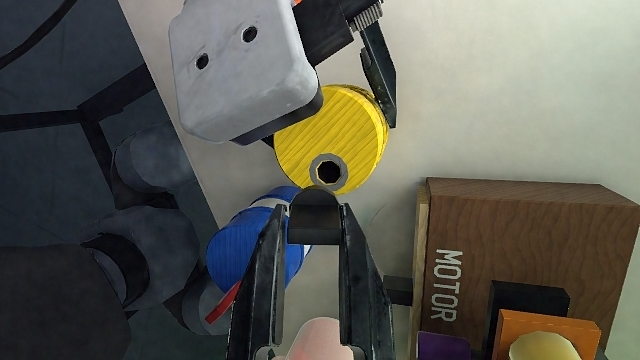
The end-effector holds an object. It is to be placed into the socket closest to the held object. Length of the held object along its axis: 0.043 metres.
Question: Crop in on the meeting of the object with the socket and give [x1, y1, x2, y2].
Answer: [240, 120, 370, 250]
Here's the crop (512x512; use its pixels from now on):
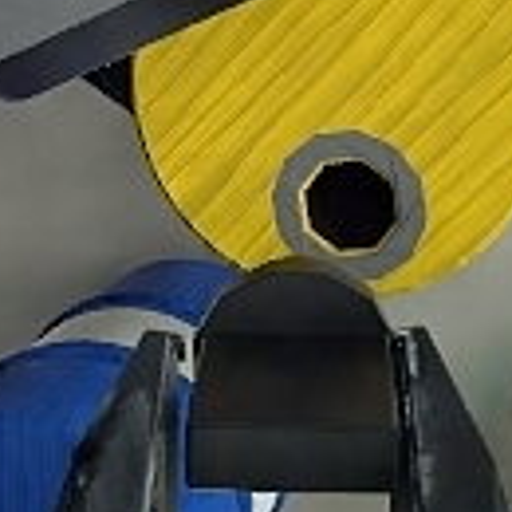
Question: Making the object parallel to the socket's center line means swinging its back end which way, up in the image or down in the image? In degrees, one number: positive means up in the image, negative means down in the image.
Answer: 2.9
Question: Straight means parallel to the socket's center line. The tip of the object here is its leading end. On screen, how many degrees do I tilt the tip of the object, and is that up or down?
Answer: 2.9°, down
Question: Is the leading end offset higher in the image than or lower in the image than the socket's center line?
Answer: Lower
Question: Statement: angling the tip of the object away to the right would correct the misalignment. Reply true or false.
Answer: true
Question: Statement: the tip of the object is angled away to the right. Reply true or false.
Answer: false
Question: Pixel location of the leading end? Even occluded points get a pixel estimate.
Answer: x=299, y=288
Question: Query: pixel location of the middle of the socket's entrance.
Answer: x=348, y=208
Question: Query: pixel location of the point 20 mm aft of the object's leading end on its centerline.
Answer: x=296, y=356
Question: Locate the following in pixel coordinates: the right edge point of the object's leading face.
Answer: x=340, y=287
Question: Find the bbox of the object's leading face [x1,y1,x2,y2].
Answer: [257, 249, 340, 326]
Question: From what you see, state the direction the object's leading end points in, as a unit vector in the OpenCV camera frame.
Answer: [0.01, -0.33, 0.94]
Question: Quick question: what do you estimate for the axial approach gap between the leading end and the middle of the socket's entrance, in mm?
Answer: 24
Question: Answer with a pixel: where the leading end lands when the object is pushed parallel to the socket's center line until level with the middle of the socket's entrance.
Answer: x=343, y=235
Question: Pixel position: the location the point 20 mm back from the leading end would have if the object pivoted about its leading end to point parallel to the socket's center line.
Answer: x=251, y=345
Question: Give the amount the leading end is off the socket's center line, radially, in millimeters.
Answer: 4
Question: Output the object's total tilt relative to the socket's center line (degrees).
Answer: 14.5
